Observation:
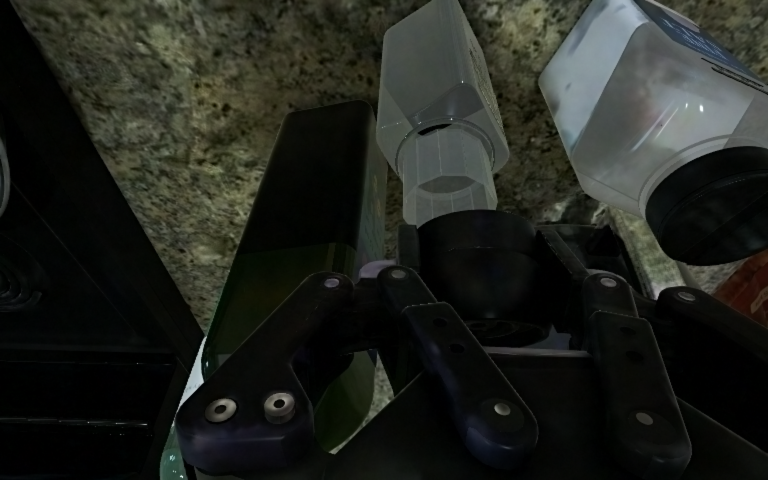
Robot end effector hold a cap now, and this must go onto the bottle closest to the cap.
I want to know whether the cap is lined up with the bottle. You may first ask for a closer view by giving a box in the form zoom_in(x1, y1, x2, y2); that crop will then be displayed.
zoom_in(320, 100, 640, 420)
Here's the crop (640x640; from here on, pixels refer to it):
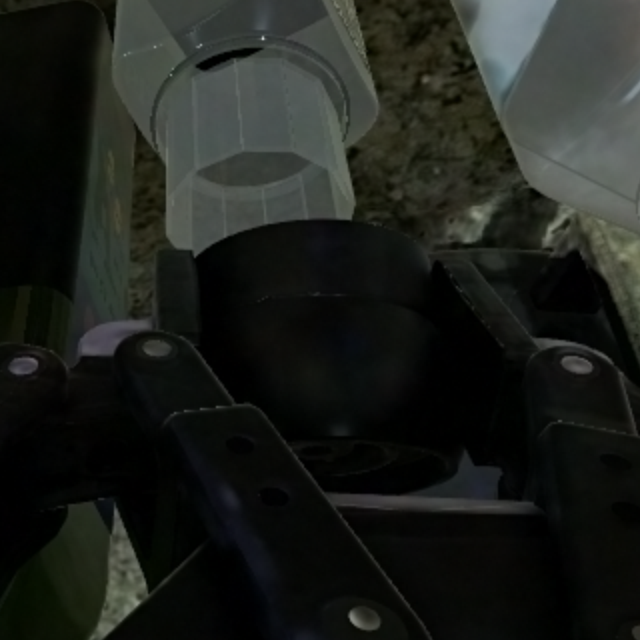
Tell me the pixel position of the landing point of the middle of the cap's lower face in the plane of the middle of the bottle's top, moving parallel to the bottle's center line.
(293, 201)
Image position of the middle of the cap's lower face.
(304, 277)
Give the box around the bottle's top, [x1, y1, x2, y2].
[165, 146, 353, 282]
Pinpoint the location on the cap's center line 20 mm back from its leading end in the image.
(311, 373)
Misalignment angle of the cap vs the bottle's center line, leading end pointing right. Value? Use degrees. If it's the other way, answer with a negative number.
3
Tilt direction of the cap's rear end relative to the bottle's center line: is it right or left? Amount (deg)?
Left, 3°
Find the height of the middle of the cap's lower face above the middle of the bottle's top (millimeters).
22.2 mm
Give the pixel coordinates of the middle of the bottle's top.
(258, 219)
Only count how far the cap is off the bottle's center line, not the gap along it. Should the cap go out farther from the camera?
Yes
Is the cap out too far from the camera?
No
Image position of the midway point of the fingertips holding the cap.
(306, 291)
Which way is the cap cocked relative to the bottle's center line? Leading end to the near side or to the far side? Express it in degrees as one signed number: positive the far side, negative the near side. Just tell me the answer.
-17
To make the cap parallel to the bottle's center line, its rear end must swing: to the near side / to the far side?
Near side
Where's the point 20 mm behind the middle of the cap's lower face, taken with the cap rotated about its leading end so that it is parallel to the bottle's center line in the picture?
(315, 358)
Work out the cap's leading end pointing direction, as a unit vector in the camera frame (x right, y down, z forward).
[0.02, -0.90, 0.44]
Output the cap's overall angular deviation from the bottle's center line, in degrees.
17°
